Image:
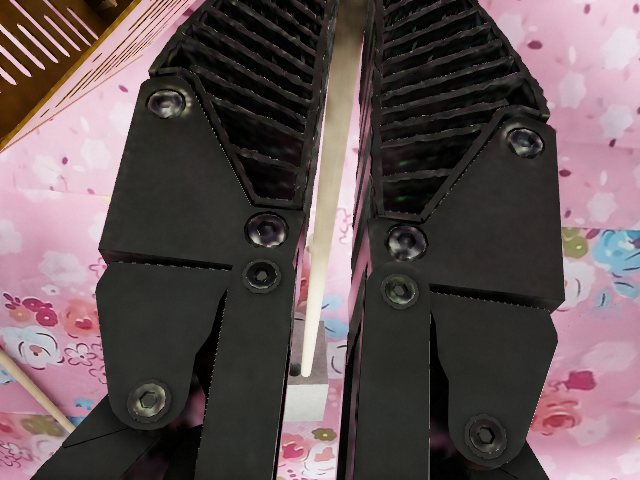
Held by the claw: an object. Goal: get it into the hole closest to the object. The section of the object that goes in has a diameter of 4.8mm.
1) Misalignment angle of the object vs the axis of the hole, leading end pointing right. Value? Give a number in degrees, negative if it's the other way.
-0.4

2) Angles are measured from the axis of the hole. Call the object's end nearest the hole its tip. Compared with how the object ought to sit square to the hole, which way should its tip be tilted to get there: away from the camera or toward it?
Toward it

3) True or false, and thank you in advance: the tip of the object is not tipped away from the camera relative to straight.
False

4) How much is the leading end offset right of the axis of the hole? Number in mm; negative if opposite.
5

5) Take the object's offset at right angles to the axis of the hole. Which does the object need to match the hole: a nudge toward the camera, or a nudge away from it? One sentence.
It needs a nudge away from the camera.

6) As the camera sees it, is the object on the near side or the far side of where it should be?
the near side
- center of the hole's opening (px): (294, 369)
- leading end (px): (305, 373)
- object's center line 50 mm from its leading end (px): (312, 322)
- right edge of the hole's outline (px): (302, 369)
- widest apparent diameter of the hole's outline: 16 px
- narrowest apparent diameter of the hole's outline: 14 px
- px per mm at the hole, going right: 2.1
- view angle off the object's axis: 23.3°
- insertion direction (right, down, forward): [-0.07, 0.63, 0.77]
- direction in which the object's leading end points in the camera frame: [-0.07, 0.58, 0.81]
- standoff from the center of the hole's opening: 2 mm
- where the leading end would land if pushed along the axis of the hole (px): (305, 374)
